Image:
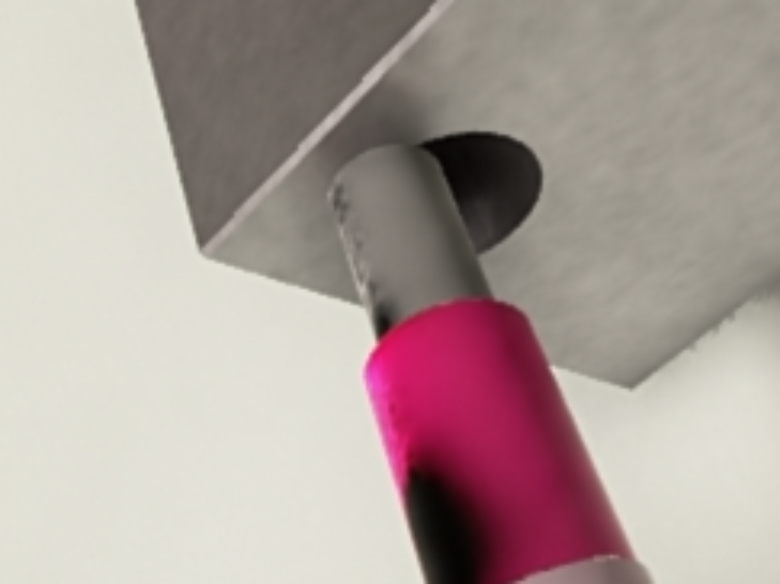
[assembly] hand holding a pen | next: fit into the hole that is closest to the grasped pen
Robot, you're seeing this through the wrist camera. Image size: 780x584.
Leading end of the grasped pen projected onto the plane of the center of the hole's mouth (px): [382, 178]
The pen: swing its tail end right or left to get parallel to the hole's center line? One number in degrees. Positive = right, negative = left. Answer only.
0
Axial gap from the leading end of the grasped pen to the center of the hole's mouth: 0.2 mm
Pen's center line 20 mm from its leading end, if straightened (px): [491, 462]
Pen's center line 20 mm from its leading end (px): [487, 457]
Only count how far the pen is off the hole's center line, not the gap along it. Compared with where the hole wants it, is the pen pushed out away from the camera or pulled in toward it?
Pulled in
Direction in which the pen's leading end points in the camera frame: [-0.32, -0.75, 0.58]
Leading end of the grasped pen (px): [383, 180]
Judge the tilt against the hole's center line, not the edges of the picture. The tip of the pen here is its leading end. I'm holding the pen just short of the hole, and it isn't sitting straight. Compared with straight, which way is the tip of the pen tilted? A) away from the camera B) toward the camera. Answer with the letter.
A
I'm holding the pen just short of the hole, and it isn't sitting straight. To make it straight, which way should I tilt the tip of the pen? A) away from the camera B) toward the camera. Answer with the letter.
B
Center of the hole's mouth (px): [447, 205]
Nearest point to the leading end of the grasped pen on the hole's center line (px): [448, 207]
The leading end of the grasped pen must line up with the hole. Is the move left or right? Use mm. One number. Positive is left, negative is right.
-3.1
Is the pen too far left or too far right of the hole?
left
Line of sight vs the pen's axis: 48°
